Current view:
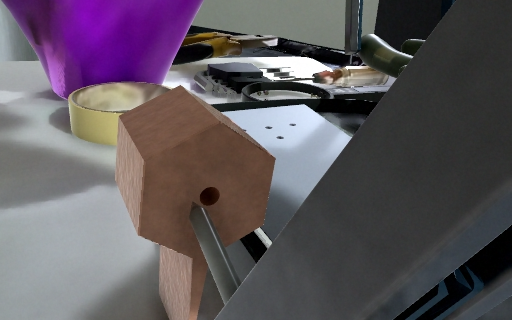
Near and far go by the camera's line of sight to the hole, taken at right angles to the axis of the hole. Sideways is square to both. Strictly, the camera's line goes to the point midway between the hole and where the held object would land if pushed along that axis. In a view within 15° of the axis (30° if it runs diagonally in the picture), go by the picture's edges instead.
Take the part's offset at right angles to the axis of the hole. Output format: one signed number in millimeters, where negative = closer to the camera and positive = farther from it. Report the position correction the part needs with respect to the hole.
5.1
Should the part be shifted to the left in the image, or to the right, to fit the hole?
It should be shifted to the right.
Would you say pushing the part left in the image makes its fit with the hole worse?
Yes
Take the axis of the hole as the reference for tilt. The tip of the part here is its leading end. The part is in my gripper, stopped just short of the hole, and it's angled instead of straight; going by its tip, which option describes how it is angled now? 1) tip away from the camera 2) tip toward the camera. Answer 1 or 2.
2
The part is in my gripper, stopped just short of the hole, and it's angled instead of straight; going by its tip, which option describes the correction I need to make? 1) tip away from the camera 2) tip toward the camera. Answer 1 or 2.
1
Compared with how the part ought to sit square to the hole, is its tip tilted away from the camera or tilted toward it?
Toward it
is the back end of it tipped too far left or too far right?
left
